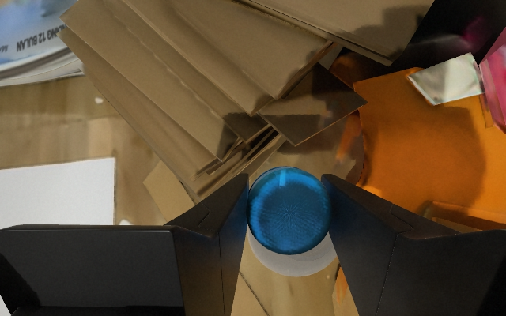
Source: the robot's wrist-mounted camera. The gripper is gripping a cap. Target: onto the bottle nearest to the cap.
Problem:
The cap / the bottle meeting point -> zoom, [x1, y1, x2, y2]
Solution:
[180, 136, 360, 316]
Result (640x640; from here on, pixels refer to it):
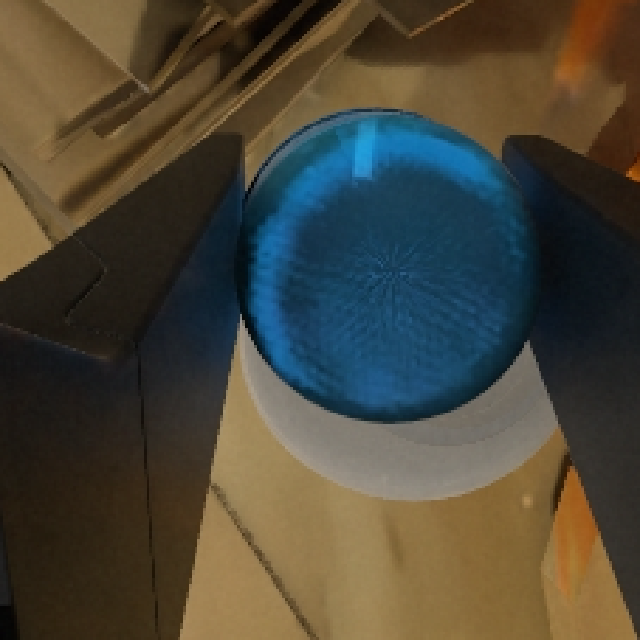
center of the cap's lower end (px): [373, 245]
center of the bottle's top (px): [451, 323]
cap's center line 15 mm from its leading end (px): [391, 269]
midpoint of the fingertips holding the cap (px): [356, 176]
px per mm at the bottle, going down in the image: 8.0

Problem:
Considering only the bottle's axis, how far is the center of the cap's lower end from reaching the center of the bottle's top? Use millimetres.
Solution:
Can't tell exactly from nearly end-on: roughly 7 to 21 mm. A side view would settle it.
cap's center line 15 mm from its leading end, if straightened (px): [388, 238]
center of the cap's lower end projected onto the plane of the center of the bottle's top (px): [362, 250]

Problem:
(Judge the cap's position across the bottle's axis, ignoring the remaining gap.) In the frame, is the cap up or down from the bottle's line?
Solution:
It's up from the line in the frame.

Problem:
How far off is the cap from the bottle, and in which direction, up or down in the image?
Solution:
9.3 mm up

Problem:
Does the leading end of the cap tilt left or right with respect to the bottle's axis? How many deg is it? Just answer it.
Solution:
left, 1°

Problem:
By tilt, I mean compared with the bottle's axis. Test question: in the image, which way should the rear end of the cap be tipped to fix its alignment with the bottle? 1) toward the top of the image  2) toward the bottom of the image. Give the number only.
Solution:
1

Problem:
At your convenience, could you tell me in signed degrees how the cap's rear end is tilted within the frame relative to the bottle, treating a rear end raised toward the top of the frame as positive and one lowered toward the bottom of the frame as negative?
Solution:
-12°
